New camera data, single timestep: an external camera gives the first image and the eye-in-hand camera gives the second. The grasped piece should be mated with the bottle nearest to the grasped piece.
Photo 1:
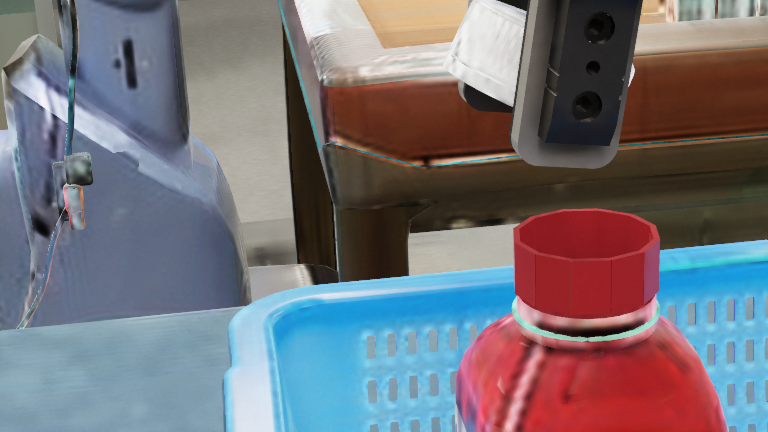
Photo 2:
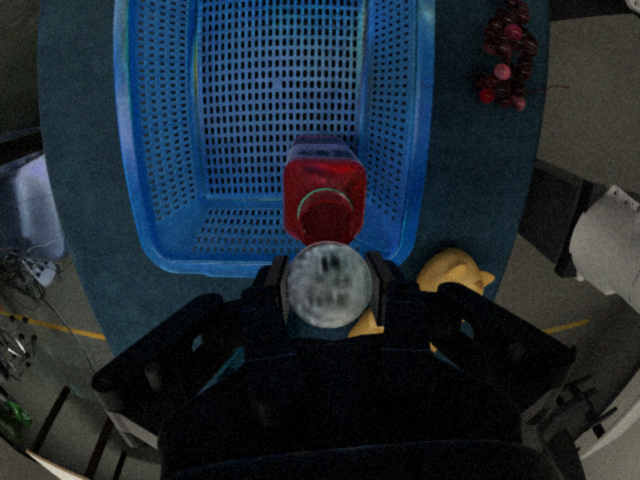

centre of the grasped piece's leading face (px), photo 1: (524, 99)
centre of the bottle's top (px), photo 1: (585, 233)
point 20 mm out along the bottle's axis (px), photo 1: (585, 151)
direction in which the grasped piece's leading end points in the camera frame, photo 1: [-0.38, 0.89, 0.24]
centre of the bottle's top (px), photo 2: (327, 227)
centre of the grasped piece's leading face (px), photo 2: (327, 281)
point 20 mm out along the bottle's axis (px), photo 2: (329, 244)
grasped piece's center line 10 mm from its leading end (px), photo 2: (328, 284)
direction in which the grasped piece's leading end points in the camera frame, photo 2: [-0.01, -0.02, 1.00]
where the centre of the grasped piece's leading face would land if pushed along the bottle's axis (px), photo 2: (324, 248)
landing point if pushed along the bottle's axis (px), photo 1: (526, 237)
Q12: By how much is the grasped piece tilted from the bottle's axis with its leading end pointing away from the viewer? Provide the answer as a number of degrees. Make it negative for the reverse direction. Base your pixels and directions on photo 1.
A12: -8
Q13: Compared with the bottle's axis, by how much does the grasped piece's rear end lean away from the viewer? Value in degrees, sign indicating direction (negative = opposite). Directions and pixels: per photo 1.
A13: 8
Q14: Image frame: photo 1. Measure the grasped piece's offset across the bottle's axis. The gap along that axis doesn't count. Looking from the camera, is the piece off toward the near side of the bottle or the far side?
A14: Near side
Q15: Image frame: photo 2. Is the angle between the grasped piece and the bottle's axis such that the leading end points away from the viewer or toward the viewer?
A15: away
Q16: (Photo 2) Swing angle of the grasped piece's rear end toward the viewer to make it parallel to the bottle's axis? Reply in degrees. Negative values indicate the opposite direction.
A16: -26
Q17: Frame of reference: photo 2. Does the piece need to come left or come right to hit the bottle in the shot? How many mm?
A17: Right, 3 mm
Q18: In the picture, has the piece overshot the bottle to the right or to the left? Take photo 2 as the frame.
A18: It has overshot to the left.
